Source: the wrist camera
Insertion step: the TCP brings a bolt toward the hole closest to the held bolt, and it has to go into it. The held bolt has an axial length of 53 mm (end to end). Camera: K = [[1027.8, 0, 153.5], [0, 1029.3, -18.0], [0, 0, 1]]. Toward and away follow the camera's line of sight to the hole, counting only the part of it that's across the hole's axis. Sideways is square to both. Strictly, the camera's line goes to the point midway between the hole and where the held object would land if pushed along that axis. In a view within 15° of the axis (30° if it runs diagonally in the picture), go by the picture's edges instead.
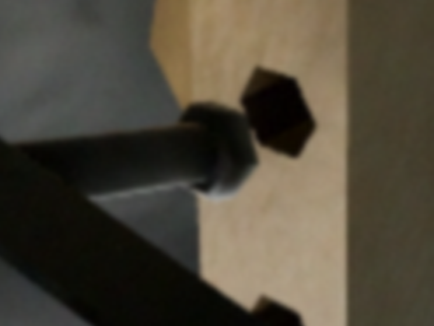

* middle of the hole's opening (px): (276, 112)
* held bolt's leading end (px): (227, 147)
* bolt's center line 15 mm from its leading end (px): (106, 163)
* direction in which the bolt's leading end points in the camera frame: [0.74, 0.02, 0.68]
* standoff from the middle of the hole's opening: 12 mm
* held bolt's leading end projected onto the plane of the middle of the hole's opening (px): (303, 109)
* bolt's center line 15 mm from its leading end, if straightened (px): (109, 207)

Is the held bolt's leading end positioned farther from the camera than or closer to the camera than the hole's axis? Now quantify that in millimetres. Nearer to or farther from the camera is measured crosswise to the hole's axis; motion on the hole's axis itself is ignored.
closer, 4 mm

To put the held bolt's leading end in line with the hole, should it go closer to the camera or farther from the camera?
farther

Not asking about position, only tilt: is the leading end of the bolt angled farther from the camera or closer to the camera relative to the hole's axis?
farther

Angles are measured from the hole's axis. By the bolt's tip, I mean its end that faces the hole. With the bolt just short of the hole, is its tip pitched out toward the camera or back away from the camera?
Back away from the camera

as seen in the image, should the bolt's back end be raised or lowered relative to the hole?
it should be lowered.

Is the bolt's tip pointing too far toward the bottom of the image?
Yes
